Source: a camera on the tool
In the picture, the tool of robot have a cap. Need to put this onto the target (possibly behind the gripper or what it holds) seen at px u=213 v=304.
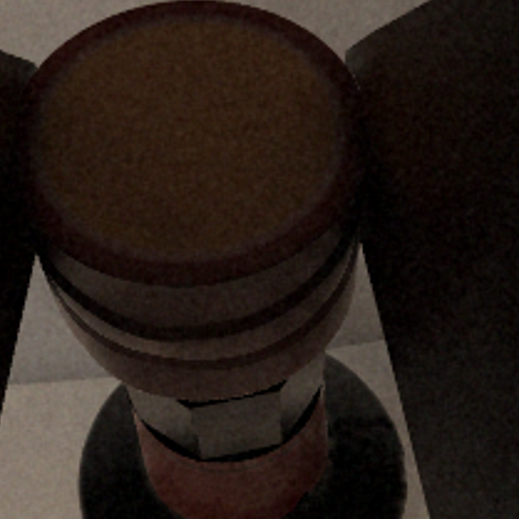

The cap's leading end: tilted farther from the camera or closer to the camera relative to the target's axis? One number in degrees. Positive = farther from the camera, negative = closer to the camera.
-2.8

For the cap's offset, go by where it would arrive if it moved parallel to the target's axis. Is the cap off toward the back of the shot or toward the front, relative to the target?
Toward the front

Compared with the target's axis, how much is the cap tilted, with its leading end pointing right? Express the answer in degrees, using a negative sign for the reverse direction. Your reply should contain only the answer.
-0.6

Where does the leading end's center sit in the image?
(204, 268)

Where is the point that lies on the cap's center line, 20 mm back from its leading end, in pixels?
(189, 155)

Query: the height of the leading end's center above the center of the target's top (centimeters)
1.44 cm

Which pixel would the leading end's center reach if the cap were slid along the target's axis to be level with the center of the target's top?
(214, 324)
